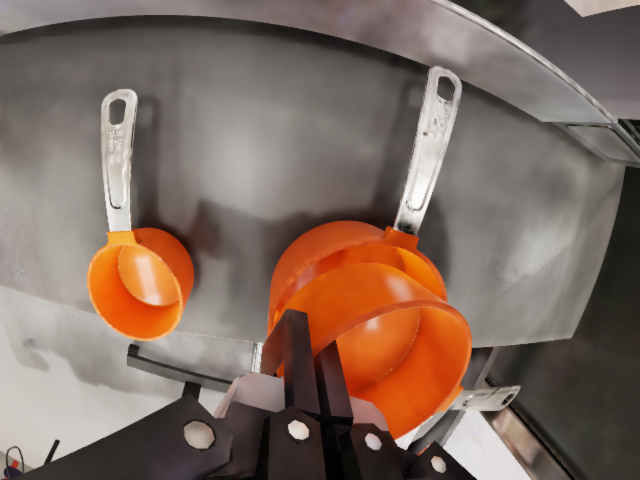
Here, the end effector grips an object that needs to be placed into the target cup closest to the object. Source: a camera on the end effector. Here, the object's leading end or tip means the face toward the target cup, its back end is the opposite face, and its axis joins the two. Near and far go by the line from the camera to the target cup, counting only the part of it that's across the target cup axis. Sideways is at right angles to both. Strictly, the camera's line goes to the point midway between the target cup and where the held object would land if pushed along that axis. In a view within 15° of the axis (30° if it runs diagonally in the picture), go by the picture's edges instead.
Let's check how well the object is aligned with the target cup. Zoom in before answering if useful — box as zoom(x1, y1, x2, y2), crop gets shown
zoom(180, 110, 550, 480)
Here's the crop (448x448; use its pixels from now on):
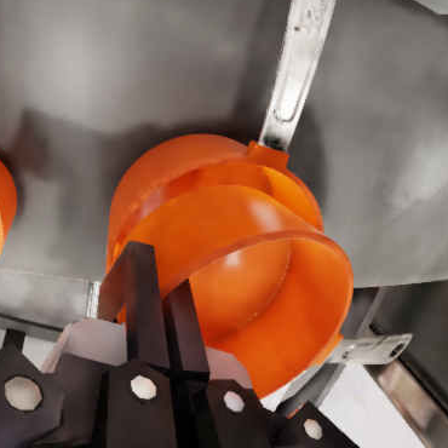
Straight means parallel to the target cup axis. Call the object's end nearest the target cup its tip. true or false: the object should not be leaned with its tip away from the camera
false
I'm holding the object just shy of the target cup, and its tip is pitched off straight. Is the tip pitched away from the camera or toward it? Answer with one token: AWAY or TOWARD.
TOWARD
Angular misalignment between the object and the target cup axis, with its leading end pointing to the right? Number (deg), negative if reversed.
-5
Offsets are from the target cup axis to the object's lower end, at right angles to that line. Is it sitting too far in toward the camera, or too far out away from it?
Too far in toward the camera
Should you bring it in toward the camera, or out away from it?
Out away from it
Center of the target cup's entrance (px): [223, 268]
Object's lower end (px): [207, 275]
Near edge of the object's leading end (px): [168, 198]
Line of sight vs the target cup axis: 38°
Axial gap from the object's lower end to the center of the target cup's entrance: 9.5 mm
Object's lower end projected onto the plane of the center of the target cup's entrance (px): [201, 261]
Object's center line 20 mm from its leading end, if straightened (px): [223, 311]
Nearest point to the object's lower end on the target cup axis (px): [231, 281]
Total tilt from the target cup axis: 7°
